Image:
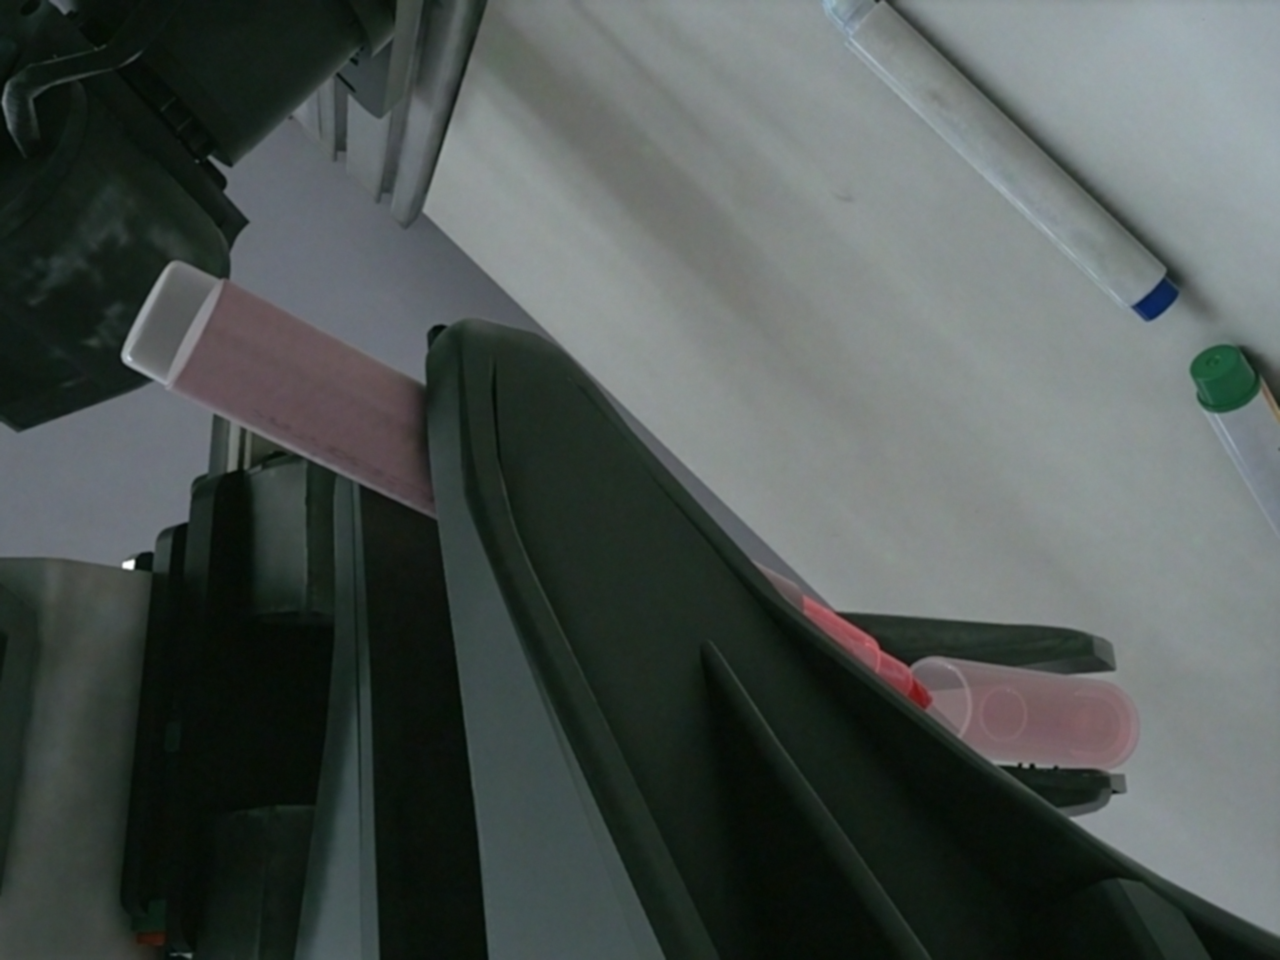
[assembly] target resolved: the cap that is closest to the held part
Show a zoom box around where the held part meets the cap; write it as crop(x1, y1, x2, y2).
crop(870, 630, 1040, 800)
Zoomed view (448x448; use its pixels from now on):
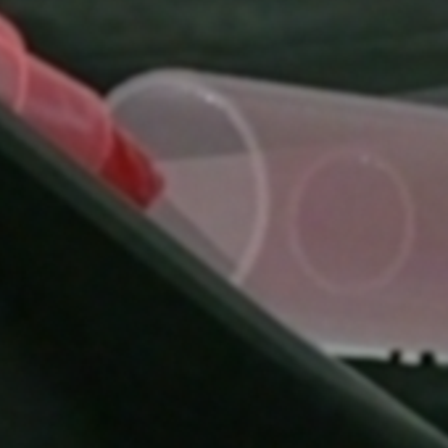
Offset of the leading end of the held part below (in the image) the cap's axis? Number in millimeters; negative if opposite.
0
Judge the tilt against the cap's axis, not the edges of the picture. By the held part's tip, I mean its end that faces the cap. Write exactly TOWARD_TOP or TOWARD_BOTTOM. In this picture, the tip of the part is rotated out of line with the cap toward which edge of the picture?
TOWARD_BOTTOM
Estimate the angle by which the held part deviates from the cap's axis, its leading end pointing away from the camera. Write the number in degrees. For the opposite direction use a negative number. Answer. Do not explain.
-11
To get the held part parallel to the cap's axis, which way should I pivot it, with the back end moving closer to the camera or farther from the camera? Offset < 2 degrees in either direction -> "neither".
closer
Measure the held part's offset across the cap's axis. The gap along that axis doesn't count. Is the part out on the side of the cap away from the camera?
No
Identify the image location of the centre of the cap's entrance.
(165, 197)
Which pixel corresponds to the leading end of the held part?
(154, 200)
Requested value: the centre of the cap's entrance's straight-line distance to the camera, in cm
17.8 cm
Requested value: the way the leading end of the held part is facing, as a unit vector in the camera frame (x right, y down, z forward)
[0.80, 0.43, 0.42]
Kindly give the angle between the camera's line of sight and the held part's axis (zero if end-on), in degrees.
50 degrees
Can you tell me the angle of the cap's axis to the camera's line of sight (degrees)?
37 degrees
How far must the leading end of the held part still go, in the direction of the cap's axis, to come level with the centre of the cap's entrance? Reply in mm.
4 mm
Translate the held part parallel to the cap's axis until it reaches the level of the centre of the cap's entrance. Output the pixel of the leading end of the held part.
(201, 206)
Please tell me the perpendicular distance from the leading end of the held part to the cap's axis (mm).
2 mm
